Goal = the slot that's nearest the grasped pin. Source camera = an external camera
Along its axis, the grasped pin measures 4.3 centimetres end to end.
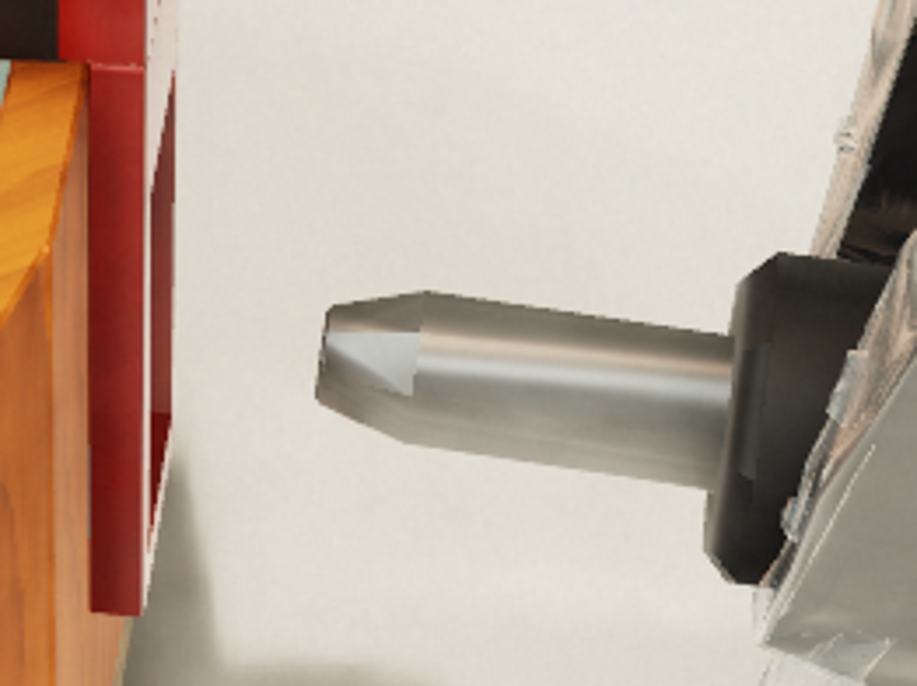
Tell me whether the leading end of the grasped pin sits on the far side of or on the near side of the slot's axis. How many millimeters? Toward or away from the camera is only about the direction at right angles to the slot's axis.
Unclear from this view: probably between 9.0 mm to the near side and 2.0 mm to the far side. A closer look or another angle would help.
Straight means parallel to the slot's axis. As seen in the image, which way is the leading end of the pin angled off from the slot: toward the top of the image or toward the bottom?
top
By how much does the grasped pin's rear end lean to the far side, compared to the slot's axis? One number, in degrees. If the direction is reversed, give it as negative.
1.4
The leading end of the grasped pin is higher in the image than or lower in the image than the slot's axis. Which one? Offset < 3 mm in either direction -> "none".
none
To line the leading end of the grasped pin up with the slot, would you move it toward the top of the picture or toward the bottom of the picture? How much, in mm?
1.7 mm up
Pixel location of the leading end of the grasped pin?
[320, 354]
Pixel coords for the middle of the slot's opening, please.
[159, 308]
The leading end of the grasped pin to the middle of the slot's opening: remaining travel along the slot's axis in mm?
9.1 mm
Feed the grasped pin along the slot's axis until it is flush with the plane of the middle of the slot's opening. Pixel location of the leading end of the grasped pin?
[147, 339]
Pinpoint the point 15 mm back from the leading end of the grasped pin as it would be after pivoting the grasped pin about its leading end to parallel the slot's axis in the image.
[609, 379]
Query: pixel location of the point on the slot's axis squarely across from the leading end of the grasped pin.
[328, 322]
